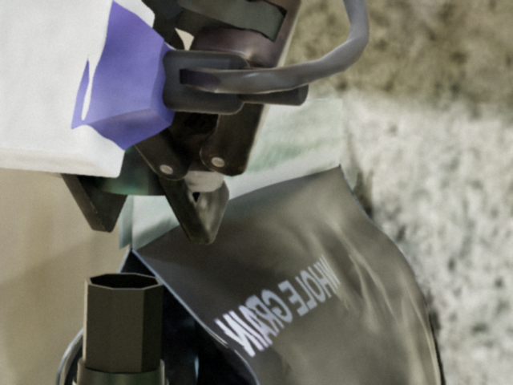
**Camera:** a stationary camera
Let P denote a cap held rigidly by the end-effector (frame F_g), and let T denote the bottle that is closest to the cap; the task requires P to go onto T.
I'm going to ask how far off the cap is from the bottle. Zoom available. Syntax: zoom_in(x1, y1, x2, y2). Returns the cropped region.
zoom_in(30, 160, 230, 360)
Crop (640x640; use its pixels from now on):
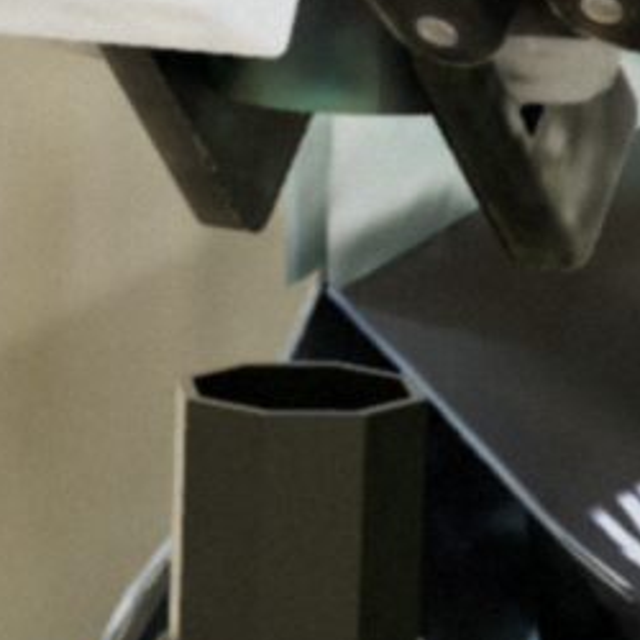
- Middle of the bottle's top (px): [301, 387]
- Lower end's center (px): [364, 89]
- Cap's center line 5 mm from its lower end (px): [365, 39]
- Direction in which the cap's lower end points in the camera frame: [-0.04, 0.99, 0.16]
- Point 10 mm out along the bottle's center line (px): [305, 288]
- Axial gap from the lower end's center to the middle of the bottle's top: 29.2 mm
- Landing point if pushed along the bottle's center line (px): [354, 380]
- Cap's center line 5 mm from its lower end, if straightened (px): [366, 39]
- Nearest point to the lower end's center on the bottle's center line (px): [311, 94]
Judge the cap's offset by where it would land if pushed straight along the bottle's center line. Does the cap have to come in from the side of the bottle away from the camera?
Yes
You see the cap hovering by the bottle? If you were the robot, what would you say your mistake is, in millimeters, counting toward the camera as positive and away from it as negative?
-4.2 mm
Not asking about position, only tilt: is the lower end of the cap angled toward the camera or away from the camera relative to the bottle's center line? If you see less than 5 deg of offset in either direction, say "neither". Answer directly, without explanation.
neither
